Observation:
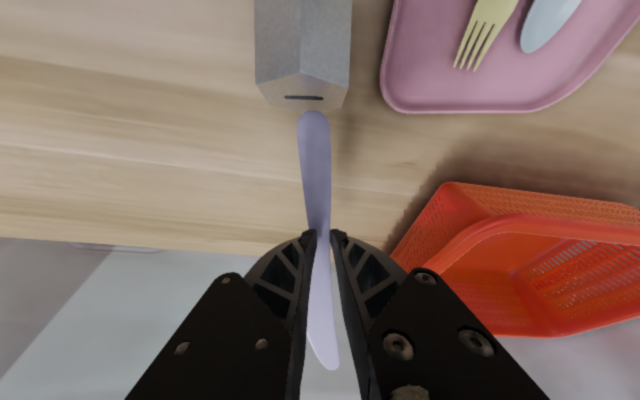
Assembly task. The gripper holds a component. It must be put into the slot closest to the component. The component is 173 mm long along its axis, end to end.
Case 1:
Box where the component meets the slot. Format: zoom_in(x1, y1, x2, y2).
zoom_in(240, 50, 430, 240)
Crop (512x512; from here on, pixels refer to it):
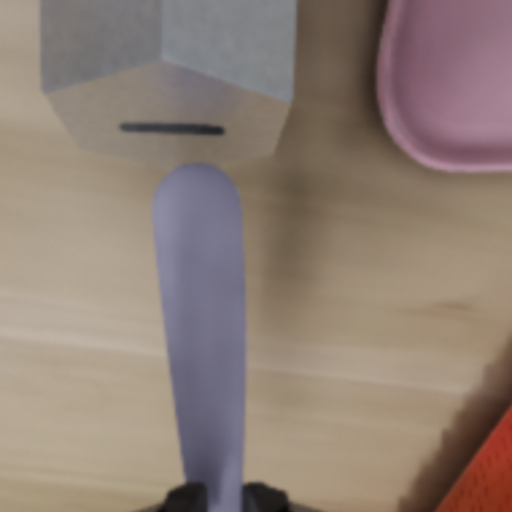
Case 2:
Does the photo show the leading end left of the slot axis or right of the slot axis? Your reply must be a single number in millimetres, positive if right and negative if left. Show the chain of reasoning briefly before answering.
Leading end at [196, 163], slot at [172, 128]
Gap along the axis ≈ 6.2 mm
Pushed straight in, it lands at [196, 133]
Its miss has a component of 24.7 px right
Scale that way ≈ 4.74 px/mm
Offset = 24.7 / 4.74 = 5.2 mm
=> 5.2
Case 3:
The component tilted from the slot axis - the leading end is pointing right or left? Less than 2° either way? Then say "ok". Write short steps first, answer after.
Leading end at [196, 163]
50 mm back along its center line: [204, 394]
If it were straight, that would be at [191, 395]
The difference has a component of 13.5 px right
At about 4.39 px/mm, that's 13.5 / 4.39 = 3.1 mm
Its back end leans asin(3.1 / 50) = 4° that way, so its leading end points left
=> left
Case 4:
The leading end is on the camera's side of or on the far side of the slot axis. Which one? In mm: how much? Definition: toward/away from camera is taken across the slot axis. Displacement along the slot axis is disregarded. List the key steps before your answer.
Leading end at [196, 163], slot at [172, 128]
Gap along the axis ≈ 6.2 mm
Pushed straight in, it lands at [196, 133]
Its miss has a component of 3.2 px away from the camera
Scale that way ≈ 1.95 px/mm
Offset = 3.2 / 1.95 = 1.6 mm
=> far side, 1.6 mm
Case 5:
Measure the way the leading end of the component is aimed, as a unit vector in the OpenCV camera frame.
[-0.03, -0.99, -0.14]
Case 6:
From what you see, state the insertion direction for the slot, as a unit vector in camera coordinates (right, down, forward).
[0.03, -0.99, -0.12]
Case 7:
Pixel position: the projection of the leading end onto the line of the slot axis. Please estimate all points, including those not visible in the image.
[171, 159]
